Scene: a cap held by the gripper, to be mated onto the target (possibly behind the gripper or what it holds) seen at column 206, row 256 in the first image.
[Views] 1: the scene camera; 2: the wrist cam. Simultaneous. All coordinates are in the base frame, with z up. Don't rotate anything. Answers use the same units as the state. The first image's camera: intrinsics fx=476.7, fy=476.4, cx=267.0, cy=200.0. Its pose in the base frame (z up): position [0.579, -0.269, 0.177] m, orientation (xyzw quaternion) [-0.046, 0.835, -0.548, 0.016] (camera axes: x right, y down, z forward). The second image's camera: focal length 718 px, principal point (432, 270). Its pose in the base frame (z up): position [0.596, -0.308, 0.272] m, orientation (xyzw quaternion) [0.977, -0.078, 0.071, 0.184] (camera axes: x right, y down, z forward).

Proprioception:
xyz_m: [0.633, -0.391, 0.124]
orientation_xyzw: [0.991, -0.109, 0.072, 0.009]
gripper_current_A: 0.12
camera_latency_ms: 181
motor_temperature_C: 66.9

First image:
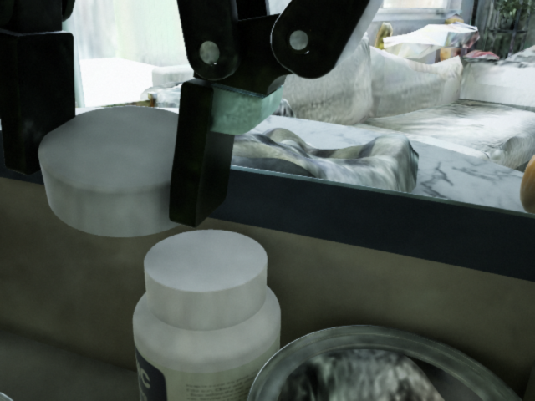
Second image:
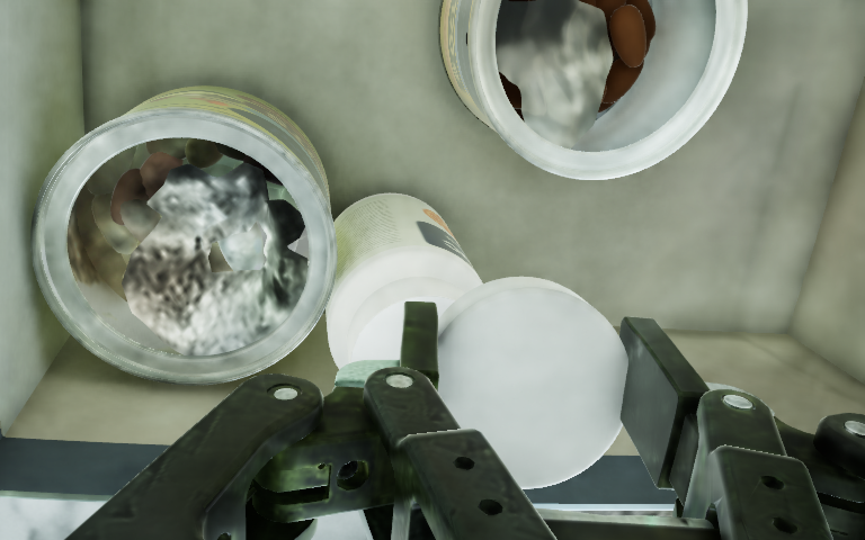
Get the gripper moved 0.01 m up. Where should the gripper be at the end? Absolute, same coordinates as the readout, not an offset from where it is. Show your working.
Now at [0.633, -0.391, 0.124]
Move by [0.000, 0.000, 0.010]
x: 0.633 + 0.000 = 0.633
y: -0.391 + 0.000 = -0.391
z: 0.124 + 0.010 = 0.134
=> [0.633, -0.391, 0.134]

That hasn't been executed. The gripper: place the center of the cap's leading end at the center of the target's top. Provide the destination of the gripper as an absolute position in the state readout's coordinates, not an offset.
[0.613, -0.399, 0.097]
